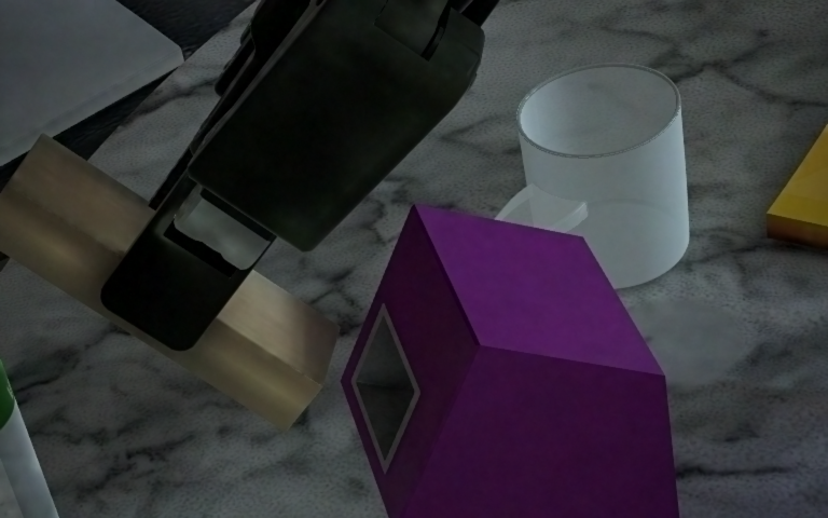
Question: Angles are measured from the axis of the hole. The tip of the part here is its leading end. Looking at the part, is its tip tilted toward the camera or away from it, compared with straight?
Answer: toward
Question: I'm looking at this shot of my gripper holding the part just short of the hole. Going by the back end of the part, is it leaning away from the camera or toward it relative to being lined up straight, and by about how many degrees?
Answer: Away from the camera, 9°
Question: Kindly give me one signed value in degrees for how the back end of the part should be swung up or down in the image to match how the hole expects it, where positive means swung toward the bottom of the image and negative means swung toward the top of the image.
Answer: +24°
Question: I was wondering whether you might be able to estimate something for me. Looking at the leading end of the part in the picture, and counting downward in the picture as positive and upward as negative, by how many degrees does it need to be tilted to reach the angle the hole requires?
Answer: -24°
